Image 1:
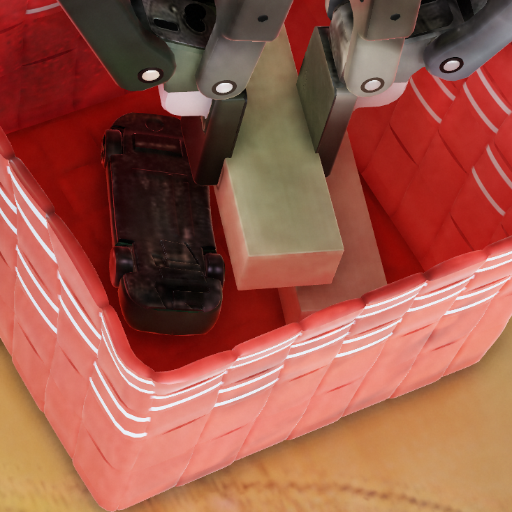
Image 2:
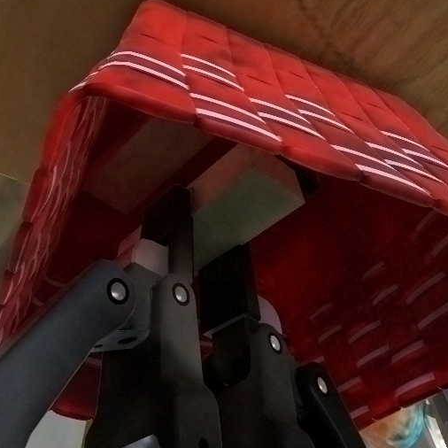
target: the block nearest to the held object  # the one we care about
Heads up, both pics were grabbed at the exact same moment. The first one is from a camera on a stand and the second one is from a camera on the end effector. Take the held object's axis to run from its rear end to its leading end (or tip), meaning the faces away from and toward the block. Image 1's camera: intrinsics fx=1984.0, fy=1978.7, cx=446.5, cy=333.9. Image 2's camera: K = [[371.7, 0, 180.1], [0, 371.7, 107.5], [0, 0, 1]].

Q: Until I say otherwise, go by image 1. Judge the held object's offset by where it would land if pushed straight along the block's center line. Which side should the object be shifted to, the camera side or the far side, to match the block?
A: The far side, 13 mm.

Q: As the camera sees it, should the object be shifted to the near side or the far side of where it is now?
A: the far side

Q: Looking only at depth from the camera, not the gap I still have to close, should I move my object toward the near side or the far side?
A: Toward the far side.

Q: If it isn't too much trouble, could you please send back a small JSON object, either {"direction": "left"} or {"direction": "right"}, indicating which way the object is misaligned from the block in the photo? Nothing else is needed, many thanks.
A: {"direction": "left"}

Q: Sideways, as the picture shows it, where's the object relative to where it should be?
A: Too far left

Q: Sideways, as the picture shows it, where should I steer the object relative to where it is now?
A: Further right
